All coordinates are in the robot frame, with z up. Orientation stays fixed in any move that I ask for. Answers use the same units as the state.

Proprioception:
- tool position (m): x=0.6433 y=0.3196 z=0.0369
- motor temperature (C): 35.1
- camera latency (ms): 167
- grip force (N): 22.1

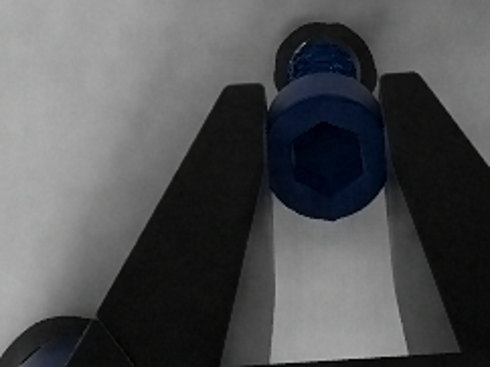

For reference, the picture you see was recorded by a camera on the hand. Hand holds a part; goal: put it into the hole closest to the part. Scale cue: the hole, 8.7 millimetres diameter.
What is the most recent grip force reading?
22.1 N
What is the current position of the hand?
x=0.6433 y=0.3196 z=0.0369
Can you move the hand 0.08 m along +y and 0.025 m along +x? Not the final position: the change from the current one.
x=0.0250 y=0.0800 z=0.0000
